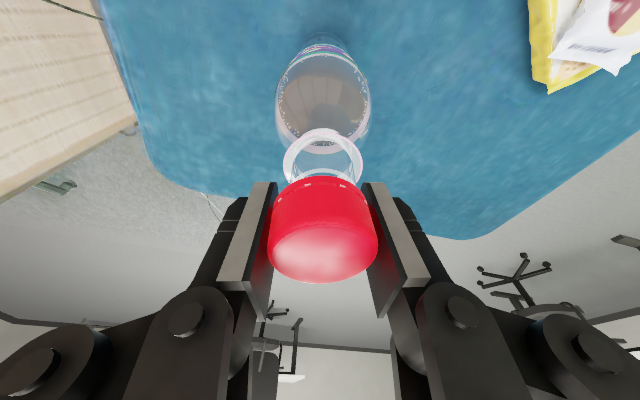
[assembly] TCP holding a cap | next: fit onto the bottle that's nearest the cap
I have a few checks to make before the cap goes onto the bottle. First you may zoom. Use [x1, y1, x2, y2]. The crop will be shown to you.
[250, 130, 410, 290]
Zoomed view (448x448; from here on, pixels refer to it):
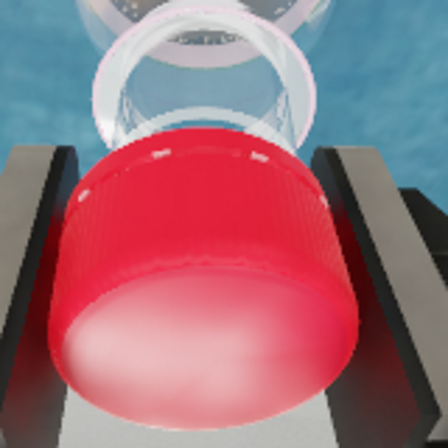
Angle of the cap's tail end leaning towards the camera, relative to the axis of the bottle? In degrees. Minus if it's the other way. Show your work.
If it were straight, the cap would be seen about 48° from end-on
It's seen about 45° from end-on
Its tail end leans 48 - 45 = 3° towards the camera, so its leading end points away from the camera
Final answer: 3
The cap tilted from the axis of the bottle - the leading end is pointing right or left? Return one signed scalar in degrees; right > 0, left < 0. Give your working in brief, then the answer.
Leading end at x=197, y=235
10 mm back along its center line: x=201, y=303
If it were straight, that would be at x=196, y=306
The difference has a component of 5.7 px right
At about 9.61 px/mm, that's 5.7 / 9.61 = 0.6 mm
Its tail end leans asin(0.6 / 10) = 3° that way, so its leading end points left
Final answer: -3
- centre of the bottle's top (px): x=203, y=187
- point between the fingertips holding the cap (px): x=195, y=234
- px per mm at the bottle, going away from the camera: 5.7
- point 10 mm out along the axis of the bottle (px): x=203, y=246
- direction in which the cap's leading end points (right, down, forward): [-0.05, -0.65, 0.76]
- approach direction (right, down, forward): [0.01, -0.69, 0.72]
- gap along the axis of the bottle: 8.3 mm
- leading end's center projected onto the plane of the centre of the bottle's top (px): x=197, y=187
